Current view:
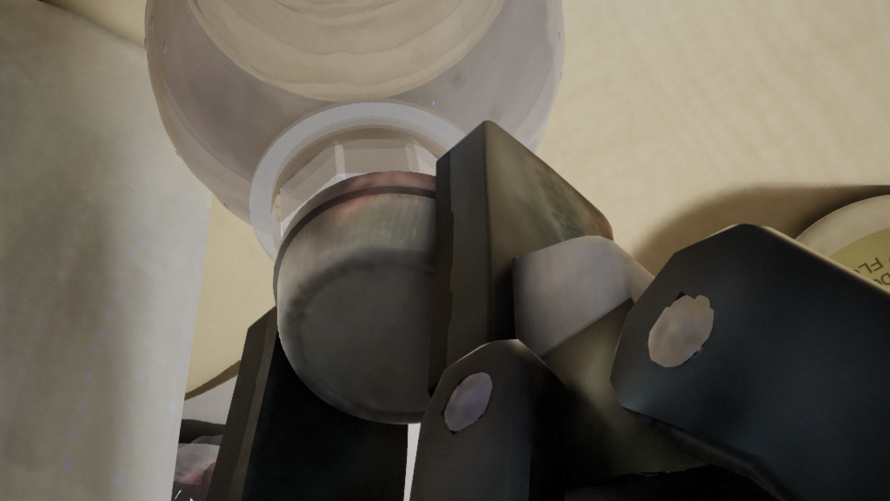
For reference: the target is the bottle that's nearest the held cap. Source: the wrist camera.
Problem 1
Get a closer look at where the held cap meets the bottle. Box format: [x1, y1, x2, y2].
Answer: [190, 70, 620, 500]
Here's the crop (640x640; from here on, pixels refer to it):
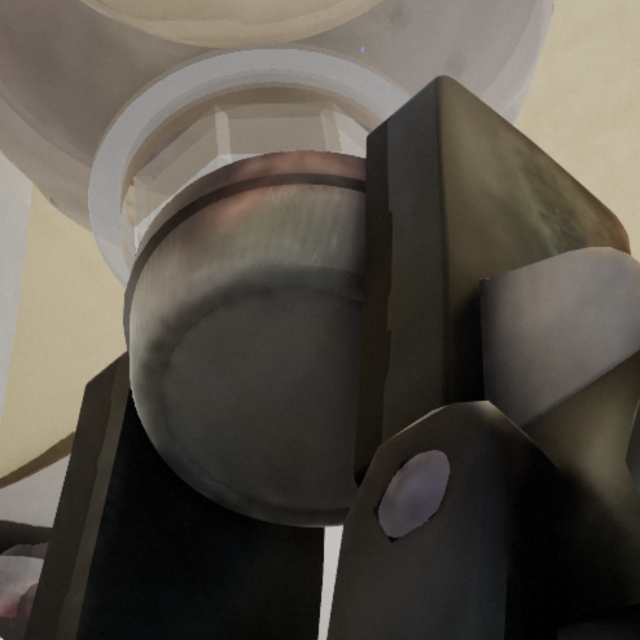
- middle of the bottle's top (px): [278, 270]
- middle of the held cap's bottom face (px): [315, 312]
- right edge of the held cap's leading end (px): [506, 305]
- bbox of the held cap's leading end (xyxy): [129, 151, 501, 451]
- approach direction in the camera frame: [-0.12, -0.62, 0.77]
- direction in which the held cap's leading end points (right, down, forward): [0.03, -0.58, 0.81]
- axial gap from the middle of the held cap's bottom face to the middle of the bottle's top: 5 mm
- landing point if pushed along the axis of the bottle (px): [309, 269]
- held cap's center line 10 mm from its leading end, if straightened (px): [327, 399]

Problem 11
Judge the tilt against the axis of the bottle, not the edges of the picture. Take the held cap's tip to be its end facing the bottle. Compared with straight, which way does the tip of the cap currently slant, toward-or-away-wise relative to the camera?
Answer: Away from the camera

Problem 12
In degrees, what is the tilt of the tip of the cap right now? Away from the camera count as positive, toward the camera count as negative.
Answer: +4°

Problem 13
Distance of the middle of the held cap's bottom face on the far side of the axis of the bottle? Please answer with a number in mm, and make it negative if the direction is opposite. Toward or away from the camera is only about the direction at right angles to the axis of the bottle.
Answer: 0

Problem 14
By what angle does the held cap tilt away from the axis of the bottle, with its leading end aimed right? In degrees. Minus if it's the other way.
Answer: 8

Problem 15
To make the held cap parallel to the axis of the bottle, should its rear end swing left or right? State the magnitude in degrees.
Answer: right, 8°

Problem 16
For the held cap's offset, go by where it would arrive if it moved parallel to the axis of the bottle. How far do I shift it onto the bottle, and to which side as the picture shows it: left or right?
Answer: 3 mm to the left
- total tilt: 9°
